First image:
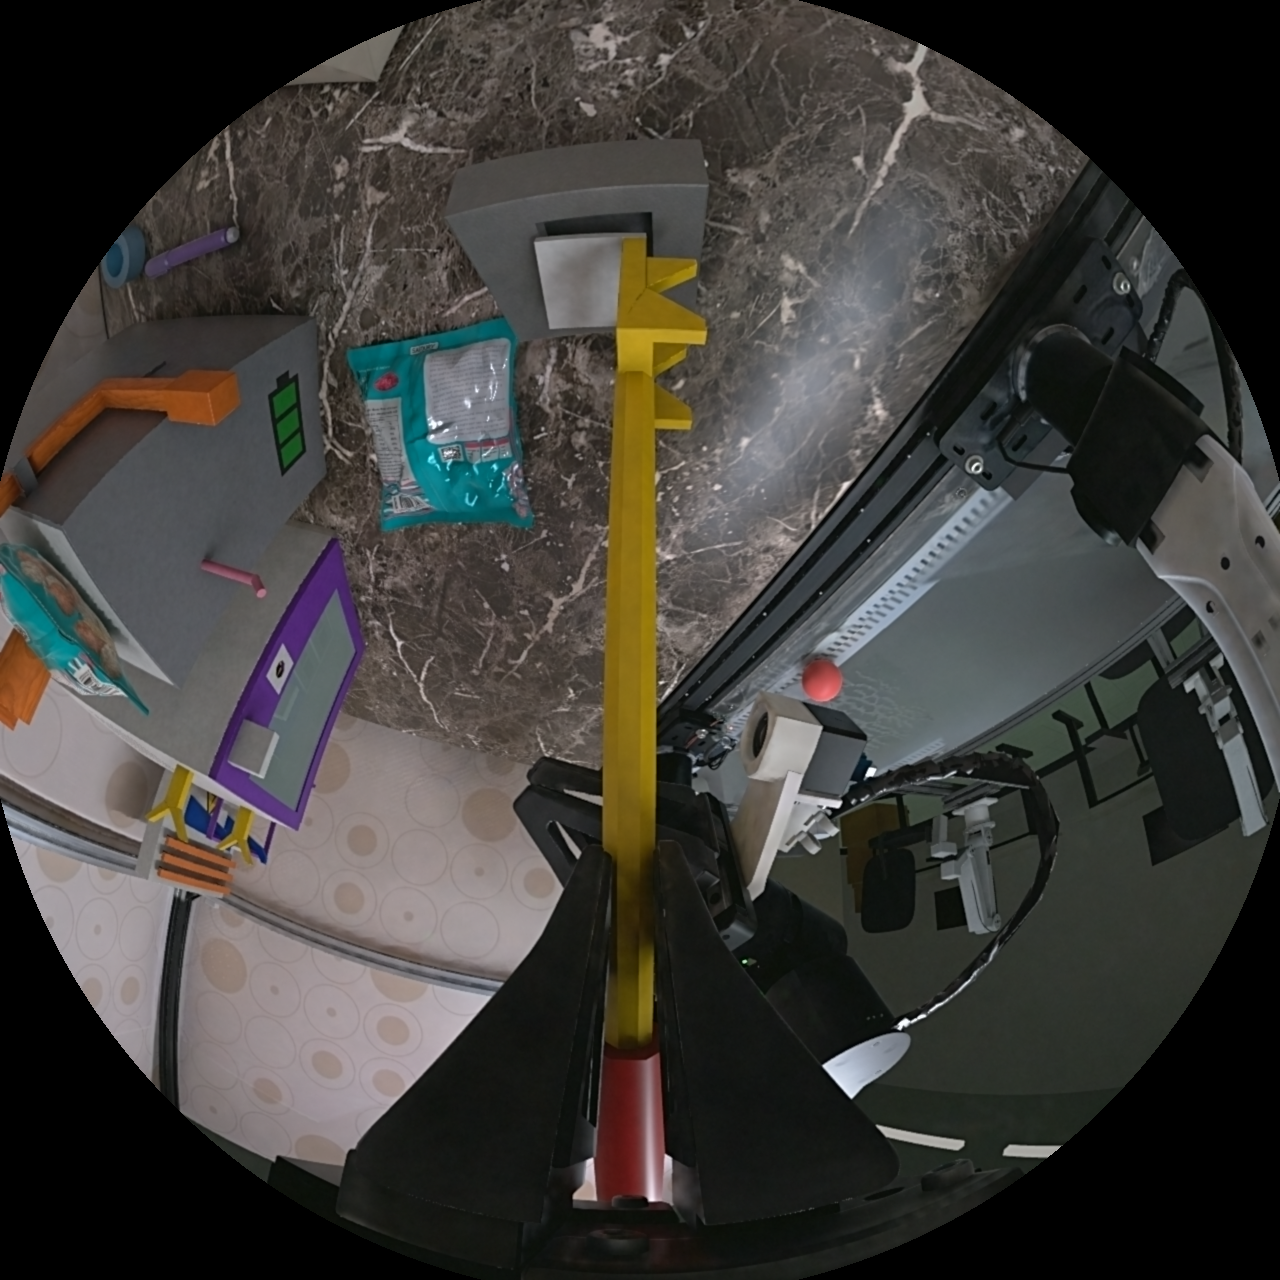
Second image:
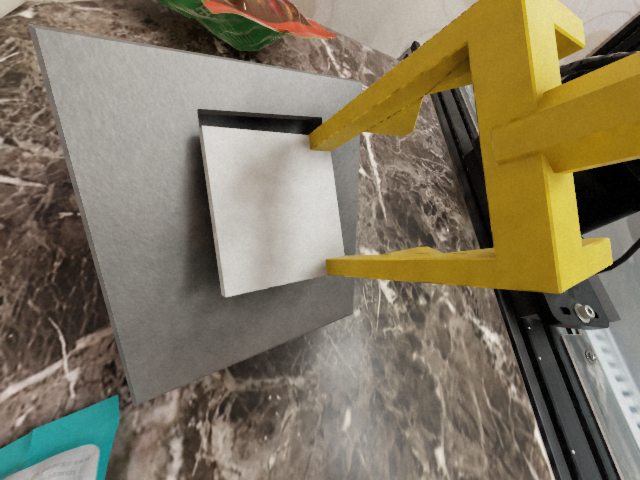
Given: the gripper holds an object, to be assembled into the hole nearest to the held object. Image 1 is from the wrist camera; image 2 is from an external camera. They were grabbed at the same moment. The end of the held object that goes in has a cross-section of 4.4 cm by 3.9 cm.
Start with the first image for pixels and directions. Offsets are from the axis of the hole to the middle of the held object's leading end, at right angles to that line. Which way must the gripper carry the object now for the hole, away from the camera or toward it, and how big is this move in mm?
Toward the camera, 5.1 mm.
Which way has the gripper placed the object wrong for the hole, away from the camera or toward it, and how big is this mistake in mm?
Away from the camera, 5.1 mm.
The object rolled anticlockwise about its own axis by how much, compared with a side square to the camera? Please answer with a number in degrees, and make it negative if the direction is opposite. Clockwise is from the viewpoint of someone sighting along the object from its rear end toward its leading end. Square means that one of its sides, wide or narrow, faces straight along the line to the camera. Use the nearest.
10
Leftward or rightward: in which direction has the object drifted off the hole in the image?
Leftward
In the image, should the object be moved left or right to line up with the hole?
Right
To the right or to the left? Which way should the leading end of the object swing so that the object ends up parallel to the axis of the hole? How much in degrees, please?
3° left
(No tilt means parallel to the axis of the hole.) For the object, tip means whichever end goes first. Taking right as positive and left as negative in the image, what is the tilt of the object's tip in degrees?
3°
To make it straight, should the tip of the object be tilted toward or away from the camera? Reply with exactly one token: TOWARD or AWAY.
TOWARD
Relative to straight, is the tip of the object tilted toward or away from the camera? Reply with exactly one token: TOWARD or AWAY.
AWAY
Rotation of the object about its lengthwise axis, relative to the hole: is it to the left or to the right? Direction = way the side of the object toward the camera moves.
Right
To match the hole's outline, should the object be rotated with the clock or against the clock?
against
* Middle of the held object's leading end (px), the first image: [593, 280]
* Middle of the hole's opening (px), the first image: [600, 254]
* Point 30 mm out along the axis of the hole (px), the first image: [599, 311]
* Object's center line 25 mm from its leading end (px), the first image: [588, 315]
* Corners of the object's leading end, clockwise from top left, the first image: [535, 237], [646, 232], [643, 321], [550, 323]
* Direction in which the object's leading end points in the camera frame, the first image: [0.01, -0.98, 0.22]
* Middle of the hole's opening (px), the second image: [271, 188]
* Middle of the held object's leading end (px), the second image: [278, 209]
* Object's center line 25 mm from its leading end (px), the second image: [321, 191]
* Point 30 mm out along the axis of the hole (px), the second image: [324, 202]
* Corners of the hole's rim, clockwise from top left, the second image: [196, 108], [322, 117], [322, 242], [217, 266]
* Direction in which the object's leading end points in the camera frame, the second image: [-0.52, 0.06, 0.85]
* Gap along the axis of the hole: 10.2 mm
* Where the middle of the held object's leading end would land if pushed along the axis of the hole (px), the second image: [264, 204]
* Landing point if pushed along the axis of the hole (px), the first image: [594, 262]
